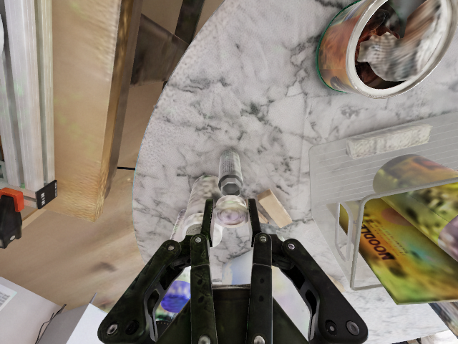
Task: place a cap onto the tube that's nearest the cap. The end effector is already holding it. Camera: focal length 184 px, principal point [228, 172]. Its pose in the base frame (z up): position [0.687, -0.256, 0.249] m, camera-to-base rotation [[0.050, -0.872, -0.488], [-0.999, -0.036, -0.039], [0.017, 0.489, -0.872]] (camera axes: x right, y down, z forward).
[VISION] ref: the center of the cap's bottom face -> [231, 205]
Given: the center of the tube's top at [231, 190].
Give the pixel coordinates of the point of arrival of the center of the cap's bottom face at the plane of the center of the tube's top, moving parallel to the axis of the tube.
[230, 189]

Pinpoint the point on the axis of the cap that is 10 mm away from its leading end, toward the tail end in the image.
[230, 213]

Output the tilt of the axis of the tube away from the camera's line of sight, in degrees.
35

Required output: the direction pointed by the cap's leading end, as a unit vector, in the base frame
[0.15, -0.04, -0.99]

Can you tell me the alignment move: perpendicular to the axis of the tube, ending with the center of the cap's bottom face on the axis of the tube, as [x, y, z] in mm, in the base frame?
[-1.5, -0.8, 0.0]

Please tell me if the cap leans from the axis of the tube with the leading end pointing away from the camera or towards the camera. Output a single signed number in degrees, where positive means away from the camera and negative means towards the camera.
-9

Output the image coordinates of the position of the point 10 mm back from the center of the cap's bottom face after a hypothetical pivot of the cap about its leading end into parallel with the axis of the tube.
[231, 212]

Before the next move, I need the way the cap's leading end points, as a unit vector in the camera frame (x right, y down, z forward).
[0.03, -0.61, 0.79]

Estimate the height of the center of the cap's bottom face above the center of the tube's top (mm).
26.1

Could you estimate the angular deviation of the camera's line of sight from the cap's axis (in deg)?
48

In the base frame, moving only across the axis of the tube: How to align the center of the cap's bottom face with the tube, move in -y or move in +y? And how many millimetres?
0.8 mm -y
